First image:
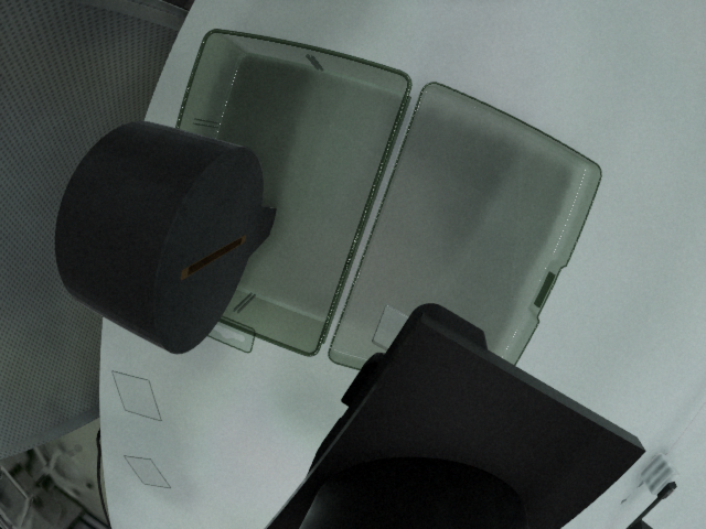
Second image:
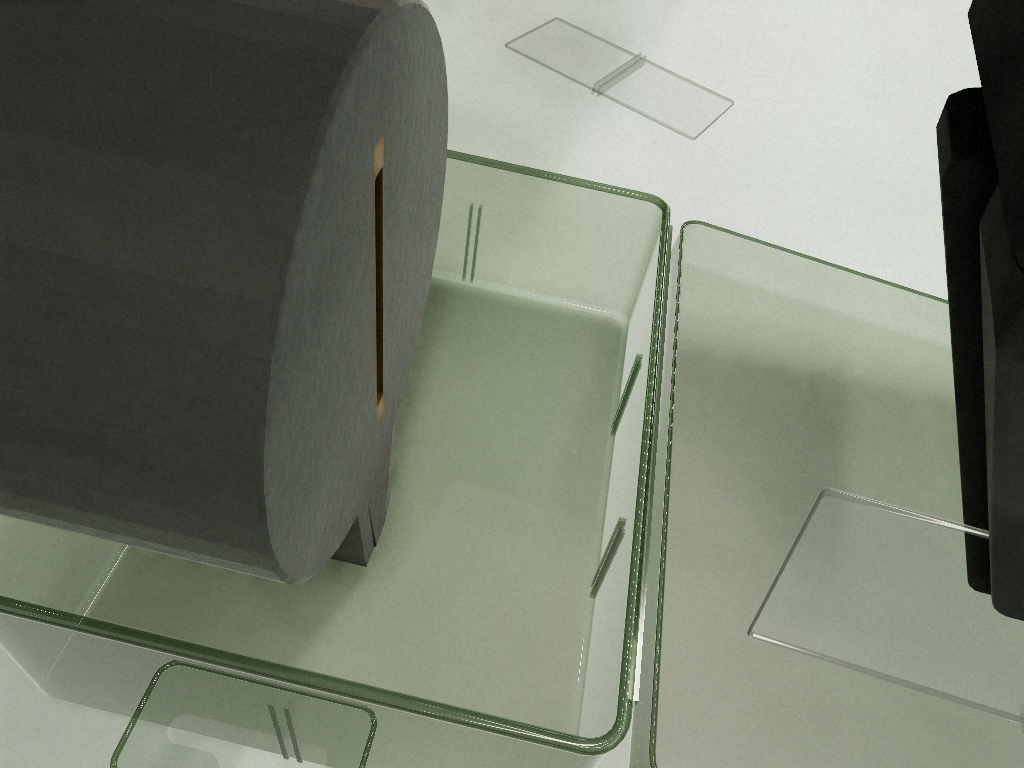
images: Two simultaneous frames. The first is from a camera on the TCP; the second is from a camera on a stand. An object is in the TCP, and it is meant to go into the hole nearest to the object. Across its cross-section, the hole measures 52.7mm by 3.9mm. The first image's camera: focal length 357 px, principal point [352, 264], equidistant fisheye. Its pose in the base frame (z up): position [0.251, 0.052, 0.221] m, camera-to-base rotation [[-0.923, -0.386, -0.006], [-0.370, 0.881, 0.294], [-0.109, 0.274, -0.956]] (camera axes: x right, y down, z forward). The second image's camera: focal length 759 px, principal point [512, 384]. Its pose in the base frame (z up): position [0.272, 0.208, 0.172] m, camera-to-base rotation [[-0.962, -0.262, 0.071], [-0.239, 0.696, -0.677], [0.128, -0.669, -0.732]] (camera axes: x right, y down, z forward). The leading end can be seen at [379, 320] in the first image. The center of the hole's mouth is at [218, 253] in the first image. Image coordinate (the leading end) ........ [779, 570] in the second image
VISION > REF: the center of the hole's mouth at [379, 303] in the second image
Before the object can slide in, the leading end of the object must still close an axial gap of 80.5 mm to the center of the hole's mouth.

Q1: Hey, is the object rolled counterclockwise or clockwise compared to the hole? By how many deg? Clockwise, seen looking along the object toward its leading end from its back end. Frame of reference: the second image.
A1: 0.8° clockwise

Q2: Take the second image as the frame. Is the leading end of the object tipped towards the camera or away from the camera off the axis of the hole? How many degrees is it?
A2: 10.4° away

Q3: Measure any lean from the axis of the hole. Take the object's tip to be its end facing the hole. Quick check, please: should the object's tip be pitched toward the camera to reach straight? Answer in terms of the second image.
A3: Yes

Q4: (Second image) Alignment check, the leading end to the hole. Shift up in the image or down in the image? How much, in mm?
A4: 30 mm up

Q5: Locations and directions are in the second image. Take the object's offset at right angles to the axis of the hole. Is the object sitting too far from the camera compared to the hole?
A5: Yes
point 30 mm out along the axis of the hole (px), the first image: [279, 276]
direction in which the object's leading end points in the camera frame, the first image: [-0.87, -0.49, 0.07]
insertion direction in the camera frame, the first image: [-0.94, -0.34, 0.01]
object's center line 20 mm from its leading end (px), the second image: [894, 604]
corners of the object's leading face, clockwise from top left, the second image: [822, 484], [822, 492], [745, 637], [746, 630]
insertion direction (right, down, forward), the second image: [-0.97, -0.22, 0.03]
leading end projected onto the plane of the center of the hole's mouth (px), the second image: [353, 471]
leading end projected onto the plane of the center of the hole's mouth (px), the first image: [236, 268]
